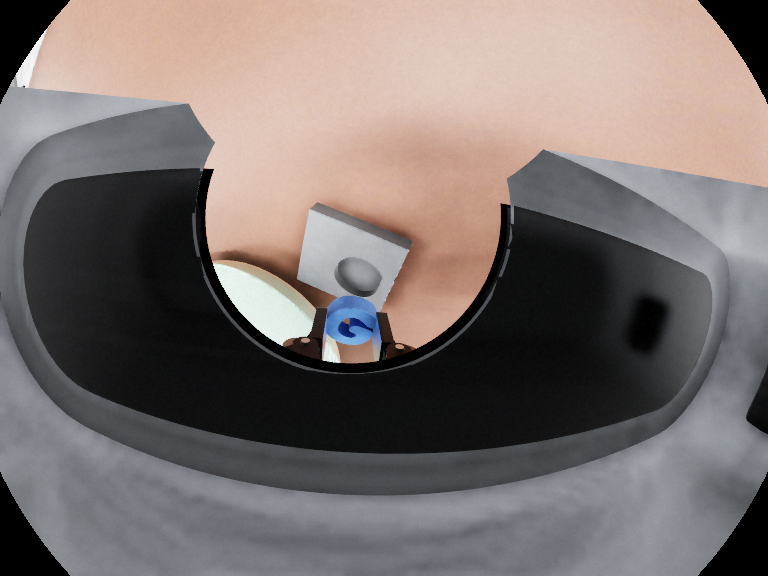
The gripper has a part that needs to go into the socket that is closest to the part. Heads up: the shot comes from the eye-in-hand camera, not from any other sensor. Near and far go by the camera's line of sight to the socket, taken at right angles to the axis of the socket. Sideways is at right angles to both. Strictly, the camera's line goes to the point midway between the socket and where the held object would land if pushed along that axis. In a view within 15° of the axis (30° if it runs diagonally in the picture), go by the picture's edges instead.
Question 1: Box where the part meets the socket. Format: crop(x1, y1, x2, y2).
crop(300, 230, 440, 370)
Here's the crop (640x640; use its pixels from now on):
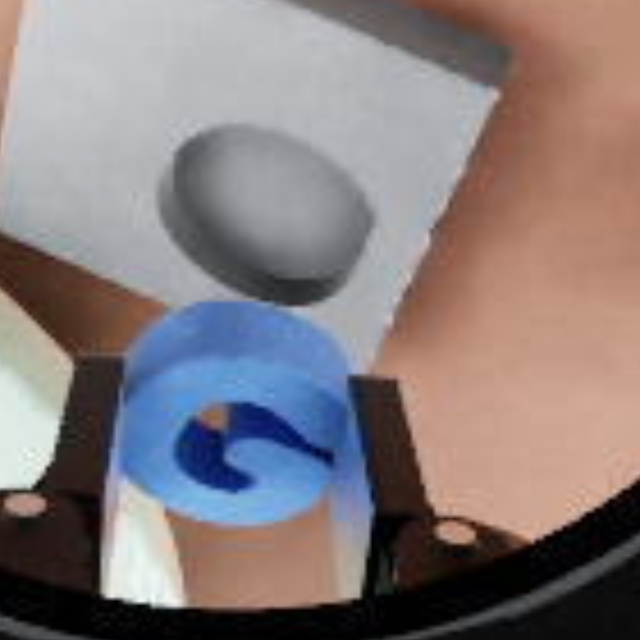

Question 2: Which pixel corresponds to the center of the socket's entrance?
(263, 215)

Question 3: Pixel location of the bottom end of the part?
(234, 383)

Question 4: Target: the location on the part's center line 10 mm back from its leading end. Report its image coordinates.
(232, 433)

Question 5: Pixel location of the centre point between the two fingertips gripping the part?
(231, 430)

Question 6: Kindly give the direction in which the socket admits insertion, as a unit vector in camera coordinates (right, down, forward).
[0.24, -0.60, 0.76]

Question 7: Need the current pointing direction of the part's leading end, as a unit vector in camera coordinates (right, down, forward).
[-0.07, -0.60, 0.79]

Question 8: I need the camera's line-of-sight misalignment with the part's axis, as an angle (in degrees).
42°

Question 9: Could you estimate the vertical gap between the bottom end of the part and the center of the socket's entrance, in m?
0.0347 m

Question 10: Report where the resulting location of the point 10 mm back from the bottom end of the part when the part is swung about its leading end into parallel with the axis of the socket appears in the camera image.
(209, 433)

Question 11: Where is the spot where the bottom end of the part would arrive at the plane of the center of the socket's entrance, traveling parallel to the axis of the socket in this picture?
(305, 235)

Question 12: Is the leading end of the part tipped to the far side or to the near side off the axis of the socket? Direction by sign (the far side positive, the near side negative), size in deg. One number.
9

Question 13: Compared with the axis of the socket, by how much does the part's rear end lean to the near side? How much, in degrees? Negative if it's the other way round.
9

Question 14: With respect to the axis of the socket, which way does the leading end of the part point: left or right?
Left

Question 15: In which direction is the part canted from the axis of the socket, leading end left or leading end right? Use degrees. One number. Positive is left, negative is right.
16
